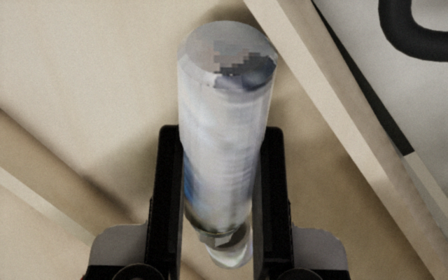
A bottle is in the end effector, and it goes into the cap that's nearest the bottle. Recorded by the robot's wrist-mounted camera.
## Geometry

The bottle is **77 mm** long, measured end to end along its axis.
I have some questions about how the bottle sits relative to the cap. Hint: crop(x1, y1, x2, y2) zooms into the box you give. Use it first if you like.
crop(90, 60, 310, 280)
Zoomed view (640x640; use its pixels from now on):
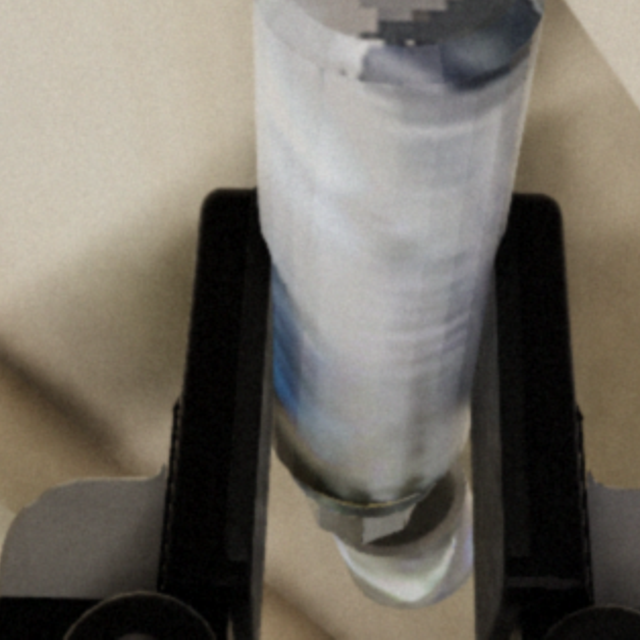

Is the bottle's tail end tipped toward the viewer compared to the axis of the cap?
Yes

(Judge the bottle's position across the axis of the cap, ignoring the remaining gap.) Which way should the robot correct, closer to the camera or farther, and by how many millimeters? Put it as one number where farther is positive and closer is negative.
+4.1 mm

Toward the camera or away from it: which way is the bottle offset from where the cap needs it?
Toward

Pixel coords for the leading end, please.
[361, 490]

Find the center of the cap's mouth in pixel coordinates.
[394, 492]

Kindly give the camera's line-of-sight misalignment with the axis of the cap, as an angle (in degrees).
35 degrees

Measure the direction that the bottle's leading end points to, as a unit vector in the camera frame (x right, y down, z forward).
[-0.05, 0.64, 0.77]

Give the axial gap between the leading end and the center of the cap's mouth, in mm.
8.4 mm

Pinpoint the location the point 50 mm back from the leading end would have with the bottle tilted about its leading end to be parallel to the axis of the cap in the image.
[242, 178]

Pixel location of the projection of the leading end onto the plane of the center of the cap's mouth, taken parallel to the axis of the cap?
[376, 529]

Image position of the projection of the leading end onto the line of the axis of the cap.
[380, 452]
